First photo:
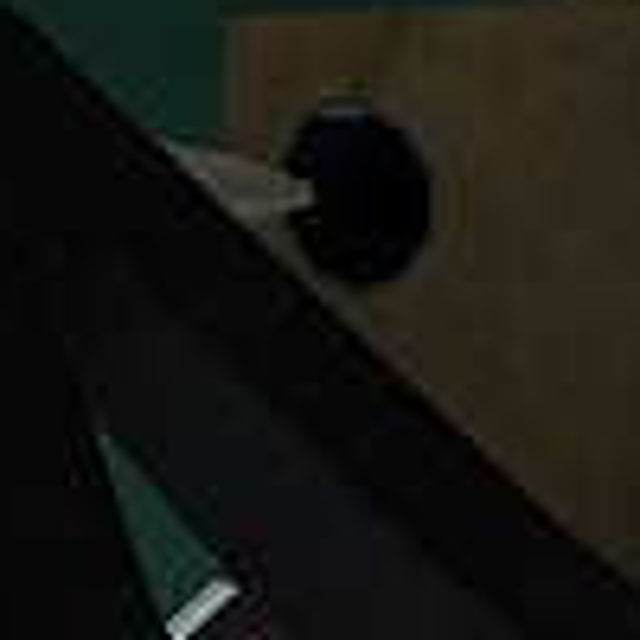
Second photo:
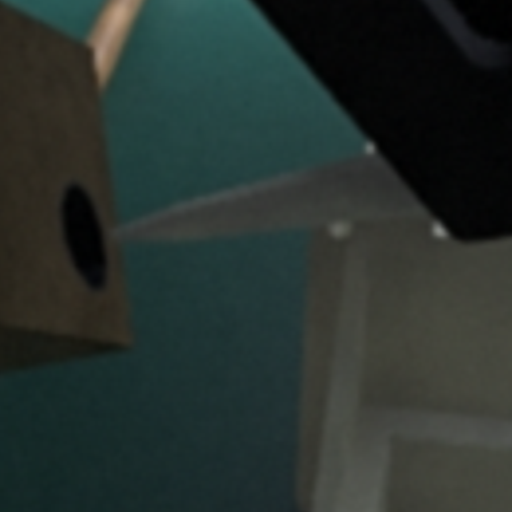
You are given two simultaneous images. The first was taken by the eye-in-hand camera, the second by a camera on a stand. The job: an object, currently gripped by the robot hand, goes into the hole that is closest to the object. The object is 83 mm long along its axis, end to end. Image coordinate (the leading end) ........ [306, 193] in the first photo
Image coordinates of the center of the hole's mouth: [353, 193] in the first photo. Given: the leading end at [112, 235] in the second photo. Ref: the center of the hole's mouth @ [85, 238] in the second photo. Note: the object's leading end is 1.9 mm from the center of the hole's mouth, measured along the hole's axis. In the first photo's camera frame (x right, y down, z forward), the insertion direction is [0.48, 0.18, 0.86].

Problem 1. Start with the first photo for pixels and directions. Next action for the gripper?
Shift the object 1.6 mm towards the camera. Then guide it straight in.
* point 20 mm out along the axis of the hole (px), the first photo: [115, 186]
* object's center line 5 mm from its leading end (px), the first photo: [247, 190]
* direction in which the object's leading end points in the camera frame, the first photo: [0.50, 0.19, 0.84]
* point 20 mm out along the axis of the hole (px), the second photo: [305, 189]
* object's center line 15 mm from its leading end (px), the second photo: [277, 203]
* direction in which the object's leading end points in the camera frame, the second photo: [-0.88, 0.13, 0.46]
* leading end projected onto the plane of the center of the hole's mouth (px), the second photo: [92, 240]
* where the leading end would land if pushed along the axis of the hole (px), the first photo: [327, 194]
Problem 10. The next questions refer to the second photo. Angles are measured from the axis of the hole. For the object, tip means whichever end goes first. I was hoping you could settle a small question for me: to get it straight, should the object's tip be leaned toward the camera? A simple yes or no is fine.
No
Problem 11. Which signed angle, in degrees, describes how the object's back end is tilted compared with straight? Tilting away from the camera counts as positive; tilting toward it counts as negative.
+2°
